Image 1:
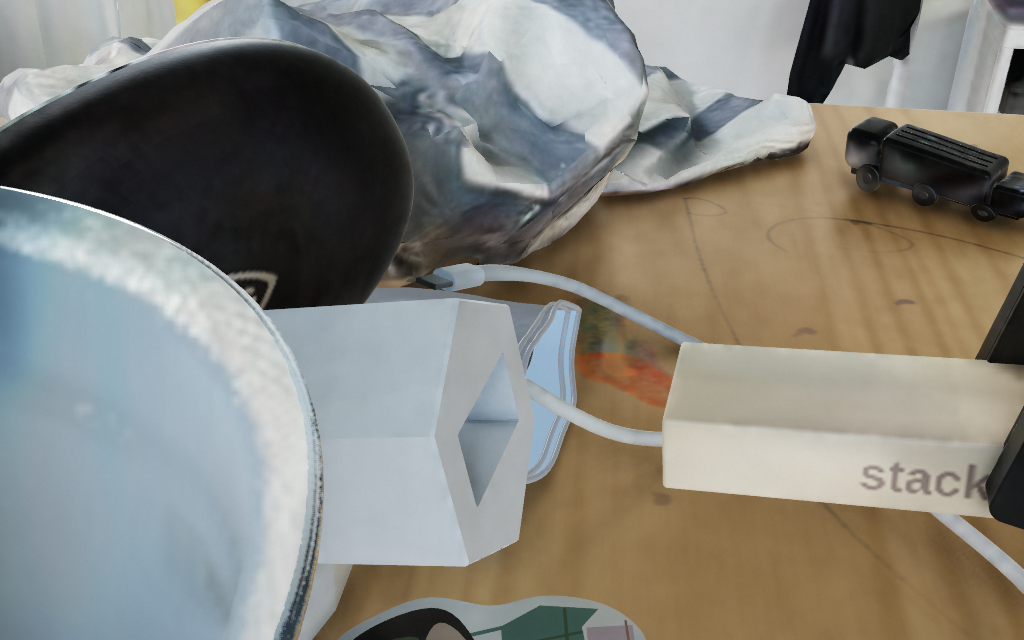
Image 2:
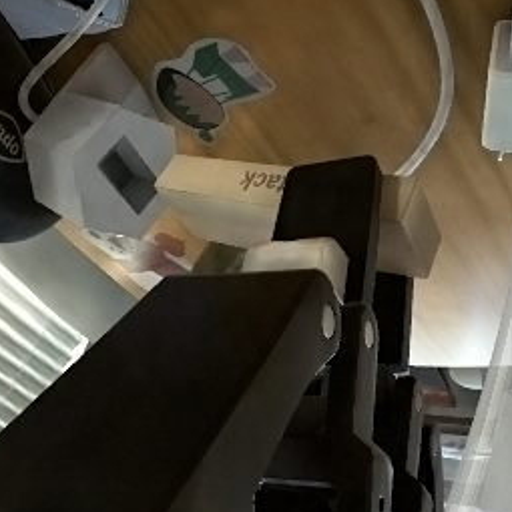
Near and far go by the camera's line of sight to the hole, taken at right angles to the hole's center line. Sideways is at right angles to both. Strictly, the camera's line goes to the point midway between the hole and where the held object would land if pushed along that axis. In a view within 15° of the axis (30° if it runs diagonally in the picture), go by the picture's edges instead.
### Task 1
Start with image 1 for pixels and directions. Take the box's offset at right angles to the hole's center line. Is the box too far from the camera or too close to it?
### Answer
Too far from the camera, by 1.1 mm.
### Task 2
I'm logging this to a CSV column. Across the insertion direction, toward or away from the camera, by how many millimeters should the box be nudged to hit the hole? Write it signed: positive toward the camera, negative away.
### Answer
1.1
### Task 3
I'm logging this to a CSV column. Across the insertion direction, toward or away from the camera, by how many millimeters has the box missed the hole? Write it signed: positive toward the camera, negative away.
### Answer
-1.1
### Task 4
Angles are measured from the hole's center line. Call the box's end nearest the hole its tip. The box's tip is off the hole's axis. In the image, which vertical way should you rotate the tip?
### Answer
Down
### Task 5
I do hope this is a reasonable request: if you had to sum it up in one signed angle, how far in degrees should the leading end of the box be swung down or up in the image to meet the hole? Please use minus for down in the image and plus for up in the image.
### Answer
-6°
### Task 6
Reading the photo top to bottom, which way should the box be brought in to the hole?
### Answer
Toward the bottom
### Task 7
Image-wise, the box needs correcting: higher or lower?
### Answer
Lower
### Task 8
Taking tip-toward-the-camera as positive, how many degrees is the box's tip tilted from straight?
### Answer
5 degrees
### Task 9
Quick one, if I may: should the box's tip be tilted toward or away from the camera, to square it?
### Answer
Away
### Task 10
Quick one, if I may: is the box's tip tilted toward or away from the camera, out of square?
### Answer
Toward
